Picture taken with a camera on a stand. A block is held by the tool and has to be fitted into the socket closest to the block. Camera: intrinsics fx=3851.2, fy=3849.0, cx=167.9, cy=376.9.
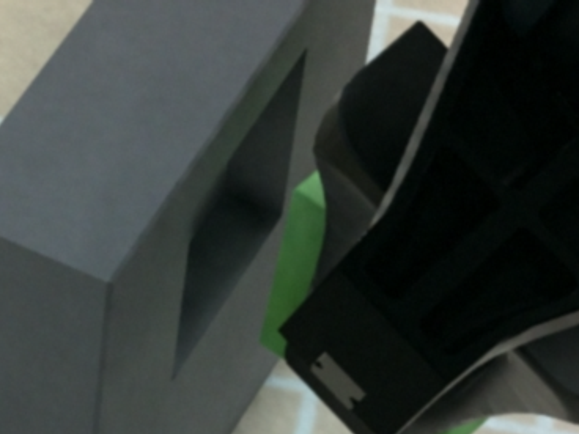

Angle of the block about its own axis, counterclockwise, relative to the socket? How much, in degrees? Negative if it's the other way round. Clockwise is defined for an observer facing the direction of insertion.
-2

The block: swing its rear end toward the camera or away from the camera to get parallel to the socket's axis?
Away

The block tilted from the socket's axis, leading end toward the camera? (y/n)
No

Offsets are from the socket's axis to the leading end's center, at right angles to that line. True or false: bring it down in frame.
True

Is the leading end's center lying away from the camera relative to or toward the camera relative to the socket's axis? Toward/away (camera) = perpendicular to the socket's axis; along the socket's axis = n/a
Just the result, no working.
Toward

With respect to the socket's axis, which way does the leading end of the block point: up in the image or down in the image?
Up

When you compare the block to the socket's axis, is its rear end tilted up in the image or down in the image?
Down

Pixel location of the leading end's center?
(342, 207)

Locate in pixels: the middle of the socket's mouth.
(239, 215)

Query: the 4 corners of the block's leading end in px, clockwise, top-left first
(289, 190), (429, 71), (392, 224), (256, 343)

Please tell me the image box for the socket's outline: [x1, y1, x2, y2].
[171, 45, 307, 382]

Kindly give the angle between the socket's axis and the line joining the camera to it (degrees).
77 degrees

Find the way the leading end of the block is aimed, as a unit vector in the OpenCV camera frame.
[-0.78, -0.54, 0.34]

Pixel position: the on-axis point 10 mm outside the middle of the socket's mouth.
(298, 240)

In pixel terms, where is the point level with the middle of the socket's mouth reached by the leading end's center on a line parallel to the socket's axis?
(248, 168)
